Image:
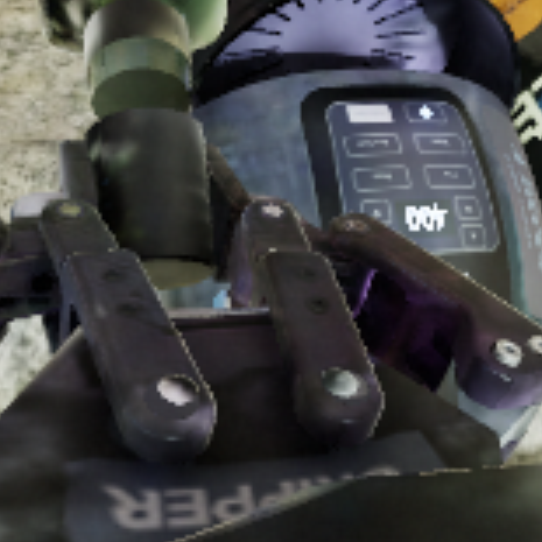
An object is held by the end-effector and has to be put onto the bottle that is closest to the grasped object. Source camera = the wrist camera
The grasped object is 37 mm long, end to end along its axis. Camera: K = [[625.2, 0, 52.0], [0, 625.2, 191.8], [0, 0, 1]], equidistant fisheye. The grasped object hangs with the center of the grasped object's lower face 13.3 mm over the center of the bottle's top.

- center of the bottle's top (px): x=141, y=102
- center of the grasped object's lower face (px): x=143, y=137
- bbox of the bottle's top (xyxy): [90, 67, 190, 133]
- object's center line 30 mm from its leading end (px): x=151, y=247
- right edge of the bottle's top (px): x=190, y=100
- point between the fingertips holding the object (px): x=136, y=173
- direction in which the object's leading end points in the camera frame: [0.00, -0.92, 0.38]
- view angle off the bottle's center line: 48.8°
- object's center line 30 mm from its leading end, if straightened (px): x=149, y=238
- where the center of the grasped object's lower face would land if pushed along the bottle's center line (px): x=141, y=98
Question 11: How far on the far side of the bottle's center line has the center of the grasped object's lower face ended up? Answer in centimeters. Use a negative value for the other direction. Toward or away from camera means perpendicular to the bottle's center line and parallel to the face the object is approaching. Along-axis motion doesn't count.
-0.2
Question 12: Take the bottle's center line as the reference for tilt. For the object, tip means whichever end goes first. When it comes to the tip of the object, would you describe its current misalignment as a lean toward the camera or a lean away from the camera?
Toward
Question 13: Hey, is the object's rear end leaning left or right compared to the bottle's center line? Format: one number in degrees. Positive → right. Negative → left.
+0.6
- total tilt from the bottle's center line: 10.8°
